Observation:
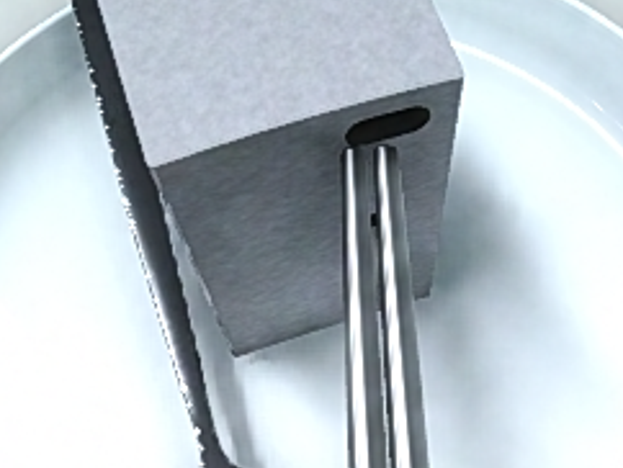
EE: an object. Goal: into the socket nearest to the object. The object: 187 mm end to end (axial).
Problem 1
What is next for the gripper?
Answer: Swing the object's rear end 15° right and 2° to the far side, pivoting on its leading end. Move the object 3.3 mm right and 1.1 mm to the near side. Then slide it straight in.
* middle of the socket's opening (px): (388, 126)
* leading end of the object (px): (369, 149)
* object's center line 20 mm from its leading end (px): (377, 290)
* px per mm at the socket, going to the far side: 3.6
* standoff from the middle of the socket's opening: 1.7 mm
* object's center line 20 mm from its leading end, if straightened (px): (420, 282)
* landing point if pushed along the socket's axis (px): (365, 139)
